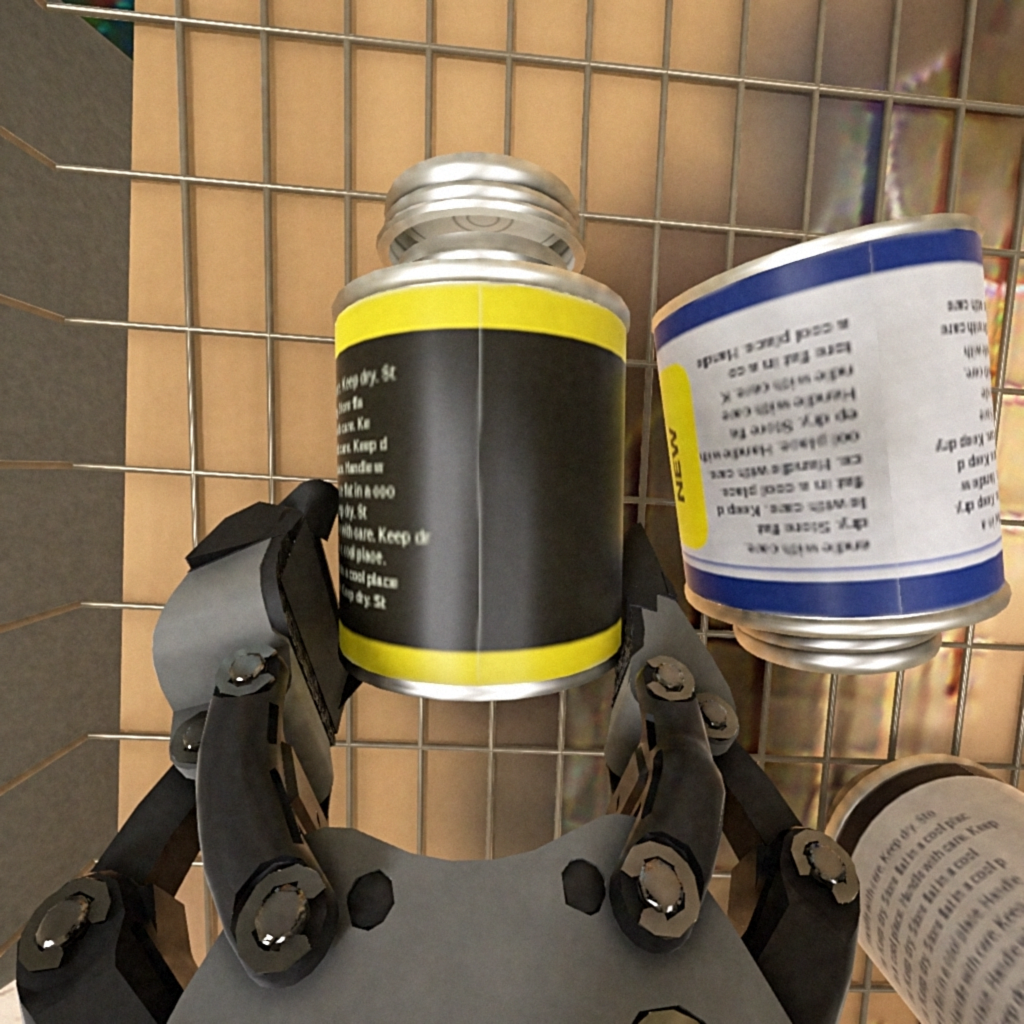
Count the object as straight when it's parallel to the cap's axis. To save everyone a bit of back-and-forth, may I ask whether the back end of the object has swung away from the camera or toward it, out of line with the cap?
Toward
